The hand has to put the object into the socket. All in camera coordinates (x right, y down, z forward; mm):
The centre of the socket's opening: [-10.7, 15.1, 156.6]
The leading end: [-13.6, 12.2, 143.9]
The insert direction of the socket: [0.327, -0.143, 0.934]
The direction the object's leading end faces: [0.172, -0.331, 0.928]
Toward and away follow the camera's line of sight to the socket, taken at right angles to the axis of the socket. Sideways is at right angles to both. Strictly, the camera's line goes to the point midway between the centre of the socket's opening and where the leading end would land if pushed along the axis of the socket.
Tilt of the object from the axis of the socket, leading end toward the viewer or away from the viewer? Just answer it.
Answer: Away
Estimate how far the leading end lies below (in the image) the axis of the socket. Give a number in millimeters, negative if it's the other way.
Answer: -3
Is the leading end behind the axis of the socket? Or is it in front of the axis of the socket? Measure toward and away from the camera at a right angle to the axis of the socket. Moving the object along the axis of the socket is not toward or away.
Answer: In front
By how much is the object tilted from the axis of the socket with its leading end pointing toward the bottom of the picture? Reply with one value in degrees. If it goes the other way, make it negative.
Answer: -14
